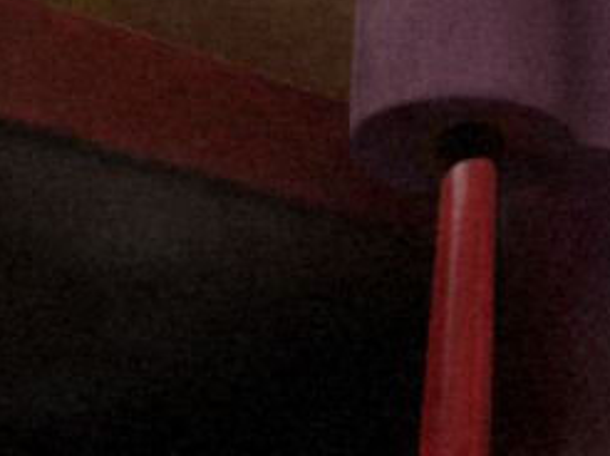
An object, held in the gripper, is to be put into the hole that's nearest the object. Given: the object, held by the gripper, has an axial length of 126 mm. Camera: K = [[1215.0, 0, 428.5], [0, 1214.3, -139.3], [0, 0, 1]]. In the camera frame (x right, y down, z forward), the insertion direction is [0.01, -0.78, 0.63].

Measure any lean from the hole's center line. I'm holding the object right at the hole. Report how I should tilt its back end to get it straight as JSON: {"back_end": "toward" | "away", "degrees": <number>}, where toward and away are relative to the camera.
{"back_end": "away", "degrees": 8}
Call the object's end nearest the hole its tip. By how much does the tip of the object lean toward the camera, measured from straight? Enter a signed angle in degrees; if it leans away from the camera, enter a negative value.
-8°
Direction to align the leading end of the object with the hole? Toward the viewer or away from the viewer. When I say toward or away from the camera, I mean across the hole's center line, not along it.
Away
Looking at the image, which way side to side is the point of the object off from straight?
Right
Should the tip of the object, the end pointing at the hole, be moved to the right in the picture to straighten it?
No
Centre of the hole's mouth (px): (463, 150)
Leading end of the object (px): (467, 180)
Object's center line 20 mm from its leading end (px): (461, 320)
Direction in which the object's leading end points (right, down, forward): [0.06, -0.68, 0.73]
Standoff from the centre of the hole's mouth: 9.5 mm
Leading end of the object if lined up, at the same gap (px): (464, 211)
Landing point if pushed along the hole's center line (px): (466, 116)
